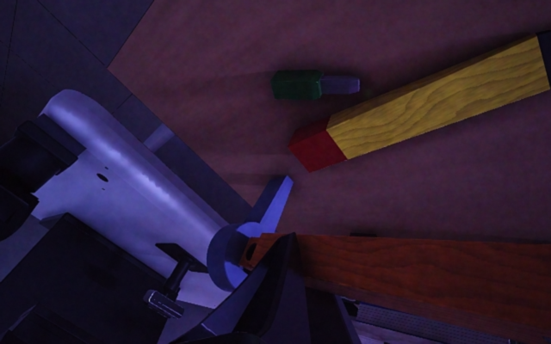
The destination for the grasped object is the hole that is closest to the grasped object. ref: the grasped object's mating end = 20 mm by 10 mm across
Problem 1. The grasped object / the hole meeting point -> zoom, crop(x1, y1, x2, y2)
crop(190, 200, 300, 310)
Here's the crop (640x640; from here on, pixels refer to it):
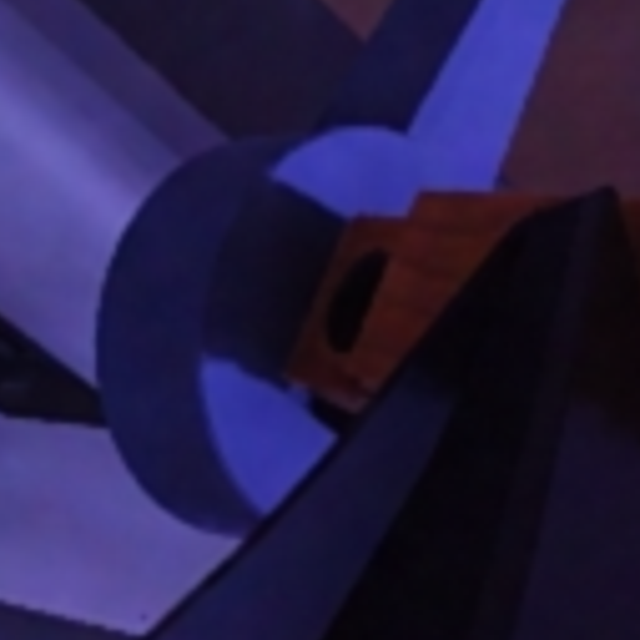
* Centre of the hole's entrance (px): [371, 333]
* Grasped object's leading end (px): [343, 310]
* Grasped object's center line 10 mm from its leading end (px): [390, 317]
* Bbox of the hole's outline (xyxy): [285, 212, 448, 458]
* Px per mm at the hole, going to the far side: 6.5
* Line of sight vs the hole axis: 39.6°
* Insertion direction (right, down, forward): [-0.69, 0.20, 0.69]
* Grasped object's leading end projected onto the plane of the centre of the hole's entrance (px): [333, 310]
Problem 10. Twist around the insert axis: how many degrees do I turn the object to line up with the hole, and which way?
9.0°, clockwise
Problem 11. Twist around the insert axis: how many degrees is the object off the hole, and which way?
9.0°, counterclockwise
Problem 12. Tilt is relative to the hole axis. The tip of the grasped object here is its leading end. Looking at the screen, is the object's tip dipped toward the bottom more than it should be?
No
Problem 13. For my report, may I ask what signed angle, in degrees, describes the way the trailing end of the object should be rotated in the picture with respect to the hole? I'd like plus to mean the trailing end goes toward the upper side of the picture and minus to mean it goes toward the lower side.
+4.4°
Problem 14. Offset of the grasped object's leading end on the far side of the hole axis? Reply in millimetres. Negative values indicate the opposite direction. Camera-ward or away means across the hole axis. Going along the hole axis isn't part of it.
-6
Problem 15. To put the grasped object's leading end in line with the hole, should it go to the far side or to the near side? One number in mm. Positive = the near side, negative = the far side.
-6
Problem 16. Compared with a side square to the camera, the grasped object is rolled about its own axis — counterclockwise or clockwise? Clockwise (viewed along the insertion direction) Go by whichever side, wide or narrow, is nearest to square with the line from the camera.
Clockwise
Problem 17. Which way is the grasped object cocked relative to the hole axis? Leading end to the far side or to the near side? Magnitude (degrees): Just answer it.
7.2° to the far side
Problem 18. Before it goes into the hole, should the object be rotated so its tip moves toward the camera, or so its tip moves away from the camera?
It should be rotated so its tip moves toward the camera.
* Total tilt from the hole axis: 8.4°
